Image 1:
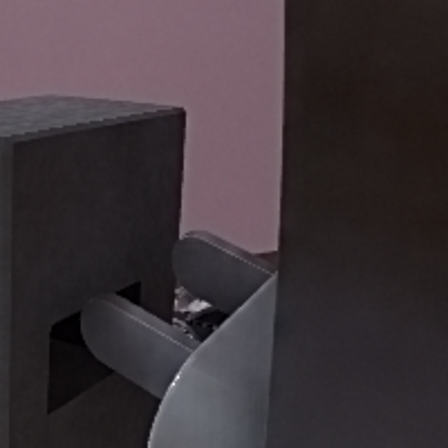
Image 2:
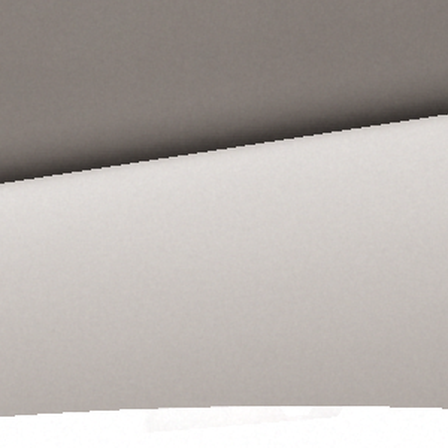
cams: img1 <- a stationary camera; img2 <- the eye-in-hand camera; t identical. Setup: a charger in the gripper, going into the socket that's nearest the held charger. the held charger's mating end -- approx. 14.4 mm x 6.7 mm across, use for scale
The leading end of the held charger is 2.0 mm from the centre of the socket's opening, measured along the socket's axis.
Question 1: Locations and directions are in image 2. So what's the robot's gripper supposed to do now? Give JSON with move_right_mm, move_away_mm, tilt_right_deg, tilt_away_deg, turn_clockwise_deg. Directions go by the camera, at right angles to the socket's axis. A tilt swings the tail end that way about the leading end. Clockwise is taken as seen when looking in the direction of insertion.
{"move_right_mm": 2.4, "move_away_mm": 5.3, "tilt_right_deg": -7, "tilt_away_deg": -10, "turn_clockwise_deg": 16}
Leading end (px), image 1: [130, 281]
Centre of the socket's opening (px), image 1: [97, 343]
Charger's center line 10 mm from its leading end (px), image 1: [230, 330]
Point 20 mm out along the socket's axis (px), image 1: [317, 399]
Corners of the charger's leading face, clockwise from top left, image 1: [79, 292], [179, 221], [174, 272], [77, 346]
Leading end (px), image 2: [202, 421]
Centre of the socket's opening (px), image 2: [232, 390]
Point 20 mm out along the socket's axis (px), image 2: [192, 150]
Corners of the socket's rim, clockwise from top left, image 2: [128, 365], [338, 346], [343, 416], [120, 435]
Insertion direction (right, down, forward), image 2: [0.15, 0.89, 0.44]
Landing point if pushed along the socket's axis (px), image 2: [206, 444]
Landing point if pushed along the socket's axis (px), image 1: [110, 277]
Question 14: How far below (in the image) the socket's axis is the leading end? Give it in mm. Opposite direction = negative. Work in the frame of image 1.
-5.8
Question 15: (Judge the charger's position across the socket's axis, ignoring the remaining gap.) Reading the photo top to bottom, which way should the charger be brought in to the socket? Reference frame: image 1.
Toward the bottom
